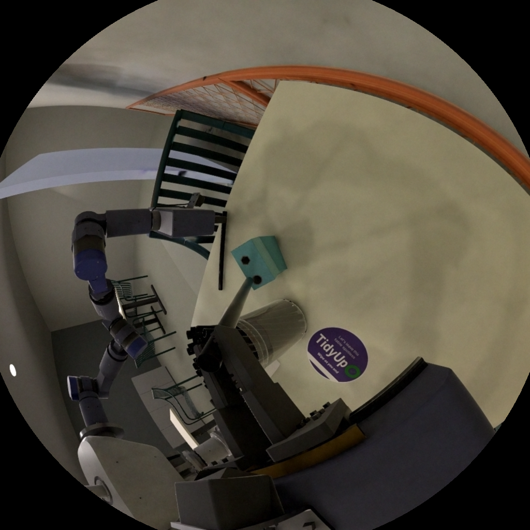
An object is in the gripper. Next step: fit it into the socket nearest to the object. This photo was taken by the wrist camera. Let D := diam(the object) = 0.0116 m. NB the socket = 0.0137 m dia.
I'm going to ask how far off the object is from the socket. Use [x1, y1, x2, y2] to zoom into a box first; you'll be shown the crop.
[210, 210, 310, 310]
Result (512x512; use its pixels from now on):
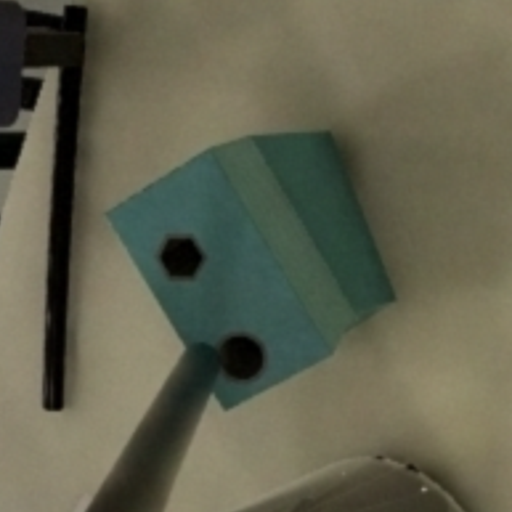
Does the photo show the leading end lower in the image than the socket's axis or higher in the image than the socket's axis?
higher
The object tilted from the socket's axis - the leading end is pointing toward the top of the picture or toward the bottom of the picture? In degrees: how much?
down, 5 deg
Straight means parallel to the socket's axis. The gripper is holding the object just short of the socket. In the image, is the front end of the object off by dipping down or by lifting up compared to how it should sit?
down
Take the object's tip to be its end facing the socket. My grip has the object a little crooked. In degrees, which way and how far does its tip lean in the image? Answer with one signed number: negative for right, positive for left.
10°
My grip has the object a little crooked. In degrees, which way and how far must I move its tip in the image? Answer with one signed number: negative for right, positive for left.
-10°
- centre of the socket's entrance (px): (241, 357)
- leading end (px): (200, 362)
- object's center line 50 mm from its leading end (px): (179, 405)
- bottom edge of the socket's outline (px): (241, 379)
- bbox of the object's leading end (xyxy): [180, 342, 221, 382]
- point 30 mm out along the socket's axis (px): (215, 389)
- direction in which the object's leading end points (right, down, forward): [0.02, -0.12, 0.99]
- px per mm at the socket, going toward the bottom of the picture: 3.3
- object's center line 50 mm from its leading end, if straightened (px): (143, 423)
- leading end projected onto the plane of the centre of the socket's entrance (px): (218, 343)
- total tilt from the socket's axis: 11 deg
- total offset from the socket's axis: 7.9 mm
